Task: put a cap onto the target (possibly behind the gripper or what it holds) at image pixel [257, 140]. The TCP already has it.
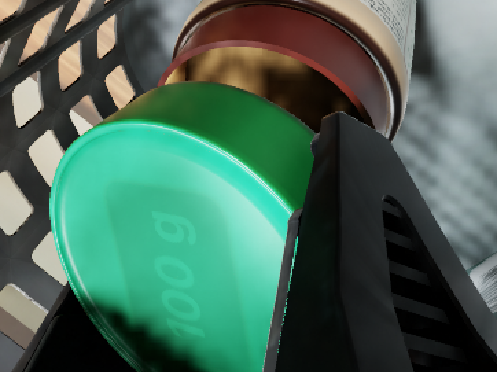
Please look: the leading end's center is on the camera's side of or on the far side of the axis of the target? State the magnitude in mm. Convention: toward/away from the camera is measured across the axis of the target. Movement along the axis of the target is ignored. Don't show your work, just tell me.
2.9 mm to the far side
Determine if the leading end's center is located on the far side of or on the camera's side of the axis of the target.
Far side
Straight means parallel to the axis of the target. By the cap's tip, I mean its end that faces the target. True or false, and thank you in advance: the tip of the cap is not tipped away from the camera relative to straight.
False
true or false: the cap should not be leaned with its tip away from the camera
true
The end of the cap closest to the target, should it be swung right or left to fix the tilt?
It should be swung left.
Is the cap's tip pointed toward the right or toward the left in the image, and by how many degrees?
Toward the right, 12°
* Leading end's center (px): (222, 223)
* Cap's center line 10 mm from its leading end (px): (199, 250)
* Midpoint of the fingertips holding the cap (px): (206, 202)
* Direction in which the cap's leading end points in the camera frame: [0.53, -0.31, 0.79]
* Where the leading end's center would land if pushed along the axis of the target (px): (255, 148)
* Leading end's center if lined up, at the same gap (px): (223, 215)
